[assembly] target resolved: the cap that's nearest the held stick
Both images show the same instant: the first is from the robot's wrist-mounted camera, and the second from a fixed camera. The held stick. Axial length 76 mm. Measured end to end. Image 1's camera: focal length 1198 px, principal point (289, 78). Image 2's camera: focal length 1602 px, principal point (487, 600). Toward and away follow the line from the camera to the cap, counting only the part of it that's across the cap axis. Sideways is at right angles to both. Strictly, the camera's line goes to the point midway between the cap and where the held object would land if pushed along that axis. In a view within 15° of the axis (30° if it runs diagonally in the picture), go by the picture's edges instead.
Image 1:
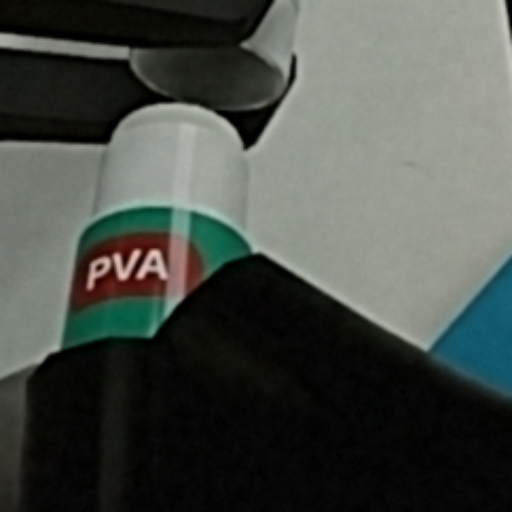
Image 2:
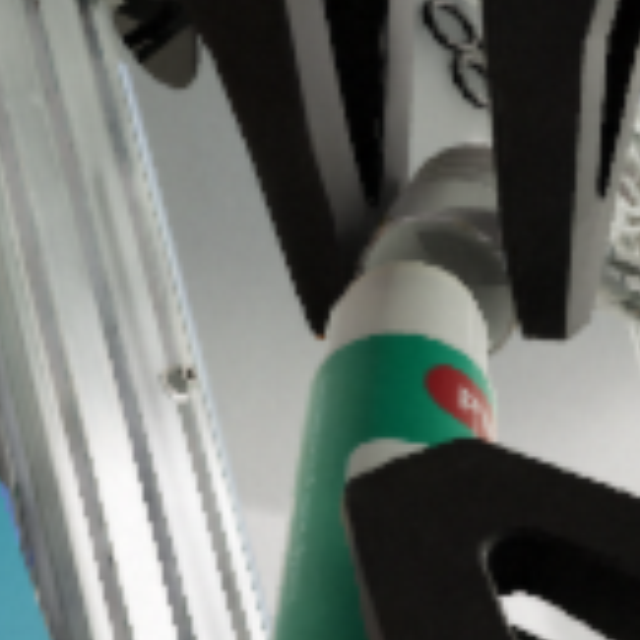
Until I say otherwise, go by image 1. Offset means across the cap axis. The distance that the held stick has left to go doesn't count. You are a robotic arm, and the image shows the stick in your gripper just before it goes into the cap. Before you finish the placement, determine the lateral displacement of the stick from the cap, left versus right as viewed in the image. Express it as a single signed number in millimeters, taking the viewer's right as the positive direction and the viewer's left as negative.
-1.7 mm
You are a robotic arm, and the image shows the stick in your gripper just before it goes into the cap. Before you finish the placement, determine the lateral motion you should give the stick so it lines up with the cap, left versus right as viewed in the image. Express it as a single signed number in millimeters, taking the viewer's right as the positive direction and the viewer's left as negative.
+1.7 mm
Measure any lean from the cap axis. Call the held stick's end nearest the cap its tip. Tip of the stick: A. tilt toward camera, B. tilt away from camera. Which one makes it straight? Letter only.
A
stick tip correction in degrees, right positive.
5
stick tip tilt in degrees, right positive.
-5
